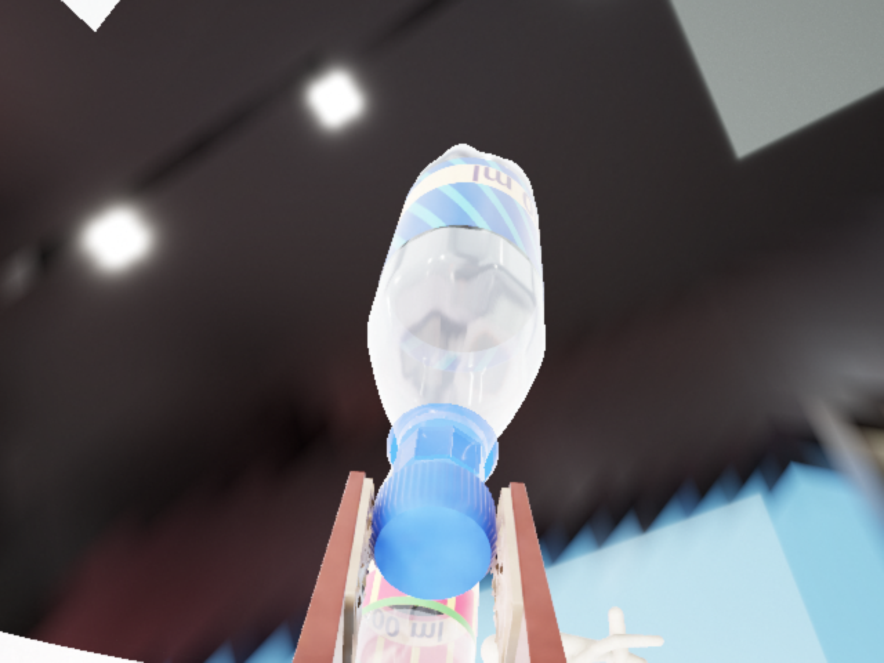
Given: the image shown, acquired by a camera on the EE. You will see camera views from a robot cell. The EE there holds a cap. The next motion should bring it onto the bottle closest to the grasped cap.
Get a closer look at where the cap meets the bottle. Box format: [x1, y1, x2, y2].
[280, 380, 510, 610]
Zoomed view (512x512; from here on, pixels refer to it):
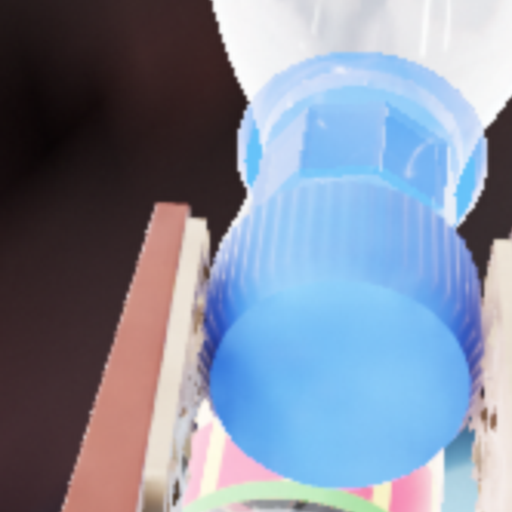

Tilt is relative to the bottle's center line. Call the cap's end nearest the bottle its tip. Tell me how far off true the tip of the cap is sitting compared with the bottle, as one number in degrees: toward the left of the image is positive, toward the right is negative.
2.7°

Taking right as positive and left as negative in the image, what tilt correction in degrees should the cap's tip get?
2.7°

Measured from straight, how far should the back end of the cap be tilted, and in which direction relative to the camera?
6.8°, away from the camera

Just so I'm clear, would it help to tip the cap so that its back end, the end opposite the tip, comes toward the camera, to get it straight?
No

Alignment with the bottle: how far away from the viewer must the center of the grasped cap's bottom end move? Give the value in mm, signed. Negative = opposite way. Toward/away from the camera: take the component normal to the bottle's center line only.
3.0

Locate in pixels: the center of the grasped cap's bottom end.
(344, 294)

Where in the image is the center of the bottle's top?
(351, 243)

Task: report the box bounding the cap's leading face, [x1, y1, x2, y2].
[209, 180, 479, 401]

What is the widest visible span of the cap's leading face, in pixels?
270

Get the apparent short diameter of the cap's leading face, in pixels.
221

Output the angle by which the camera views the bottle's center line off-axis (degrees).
41.5

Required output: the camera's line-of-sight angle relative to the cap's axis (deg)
36.4

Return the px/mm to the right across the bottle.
8.4

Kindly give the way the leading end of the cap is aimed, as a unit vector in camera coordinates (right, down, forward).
[0.02, -0.40, 0.92]

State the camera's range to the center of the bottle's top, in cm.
21.4 cm

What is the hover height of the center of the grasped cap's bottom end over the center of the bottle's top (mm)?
12.0

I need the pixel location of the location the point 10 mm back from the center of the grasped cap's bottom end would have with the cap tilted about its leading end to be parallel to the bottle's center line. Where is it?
(336, 359)

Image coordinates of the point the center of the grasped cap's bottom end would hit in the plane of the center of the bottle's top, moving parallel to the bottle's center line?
(352, 224)
